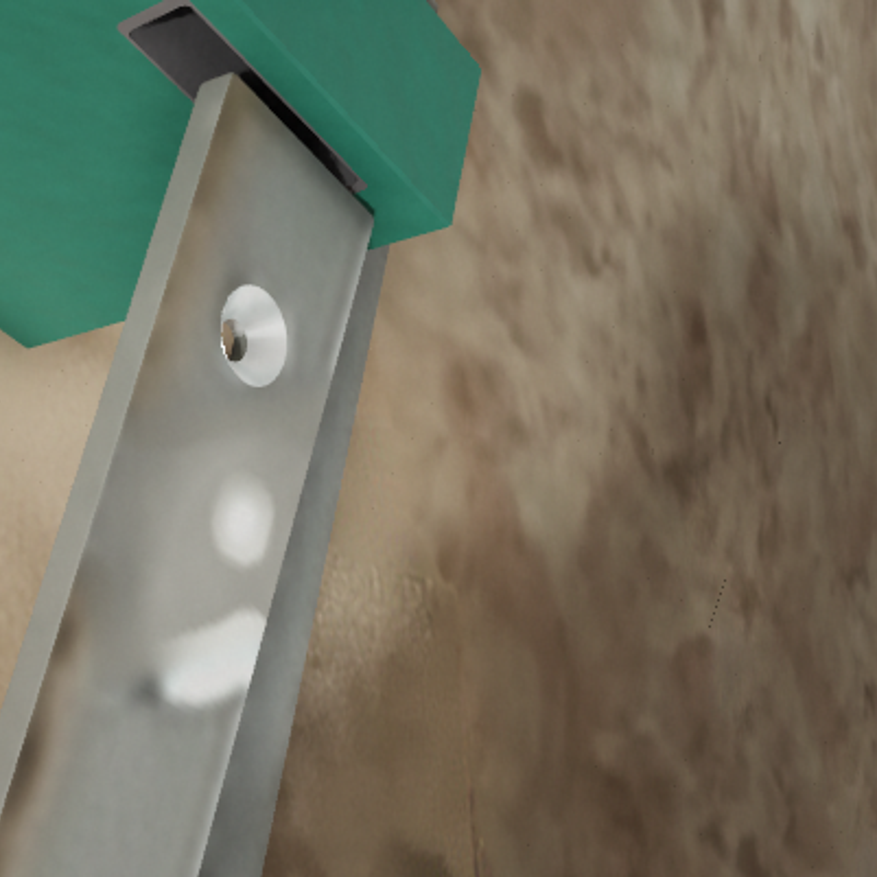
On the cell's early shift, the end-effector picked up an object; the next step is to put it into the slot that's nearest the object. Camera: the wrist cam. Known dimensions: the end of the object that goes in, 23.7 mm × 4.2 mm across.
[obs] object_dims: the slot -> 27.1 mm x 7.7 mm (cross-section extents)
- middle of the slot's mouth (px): [248, 110]
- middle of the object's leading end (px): [292, 152]
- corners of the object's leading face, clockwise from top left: [199, 80], [233, 67], [377, 217], [343, 226]
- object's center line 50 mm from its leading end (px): [152, 628]
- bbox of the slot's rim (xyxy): [125, 3, 360, 201]
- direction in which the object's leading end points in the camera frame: [0.28, -0.92, 0.28]
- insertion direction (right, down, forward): [0.23, -0.92, 0.31]
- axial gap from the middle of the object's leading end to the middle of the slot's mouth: 1.7 mm
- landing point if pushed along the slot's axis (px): [295, 137]
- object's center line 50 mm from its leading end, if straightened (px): [178, 629]

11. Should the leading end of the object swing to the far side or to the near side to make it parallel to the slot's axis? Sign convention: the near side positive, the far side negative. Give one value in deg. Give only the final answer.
-1.7

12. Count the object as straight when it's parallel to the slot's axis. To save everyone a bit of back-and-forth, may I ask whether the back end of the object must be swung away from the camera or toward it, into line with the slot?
Toward

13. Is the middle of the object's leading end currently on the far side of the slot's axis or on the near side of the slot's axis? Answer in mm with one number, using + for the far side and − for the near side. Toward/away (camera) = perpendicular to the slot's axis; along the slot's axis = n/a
2.2

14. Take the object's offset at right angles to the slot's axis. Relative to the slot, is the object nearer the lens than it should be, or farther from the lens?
Farther

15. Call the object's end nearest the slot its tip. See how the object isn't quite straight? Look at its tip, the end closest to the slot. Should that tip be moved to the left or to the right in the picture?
Left

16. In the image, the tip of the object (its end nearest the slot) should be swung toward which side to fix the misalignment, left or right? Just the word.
left
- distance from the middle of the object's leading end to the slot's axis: 5.5 mm
